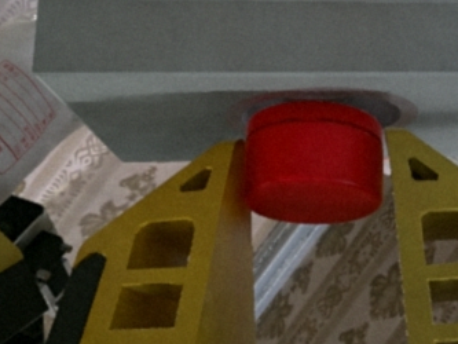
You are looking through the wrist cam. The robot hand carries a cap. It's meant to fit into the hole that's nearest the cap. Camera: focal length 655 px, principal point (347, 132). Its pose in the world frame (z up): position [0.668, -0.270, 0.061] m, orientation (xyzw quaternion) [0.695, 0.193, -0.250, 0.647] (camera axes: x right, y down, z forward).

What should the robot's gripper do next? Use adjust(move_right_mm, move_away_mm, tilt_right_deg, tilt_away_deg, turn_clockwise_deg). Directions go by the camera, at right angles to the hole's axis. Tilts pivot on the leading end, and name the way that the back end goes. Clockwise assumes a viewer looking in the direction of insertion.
adjust(1.5, -0.3, 3, 10, 0)
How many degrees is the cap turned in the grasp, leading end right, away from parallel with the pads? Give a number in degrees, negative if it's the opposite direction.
2
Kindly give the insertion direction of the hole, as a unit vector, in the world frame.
[-0.63, -0.17, -0.76]
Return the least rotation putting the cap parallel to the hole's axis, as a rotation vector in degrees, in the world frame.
[8, 2, -7]
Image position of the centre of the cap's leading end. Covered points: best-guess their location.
(314, 131)
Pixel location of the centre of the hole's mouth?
(320, 118)
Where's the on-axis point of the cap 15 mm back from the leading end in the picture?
(312, 197)
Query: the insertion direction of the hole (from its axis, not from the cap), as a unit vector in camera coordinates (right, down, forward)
[-0.04, -0.96, 0.26]
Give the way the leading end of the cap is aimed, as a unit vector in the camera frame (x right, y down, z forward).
[0.00, -0.91, 0.42]
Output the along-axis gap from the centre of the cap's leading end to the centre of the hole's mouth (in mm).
2.8 mm
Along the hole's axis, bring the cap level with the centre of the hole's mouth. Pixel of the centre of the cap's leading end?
(313, 119)
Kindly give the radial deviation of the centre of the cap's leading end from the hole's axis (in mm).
1.6 mm
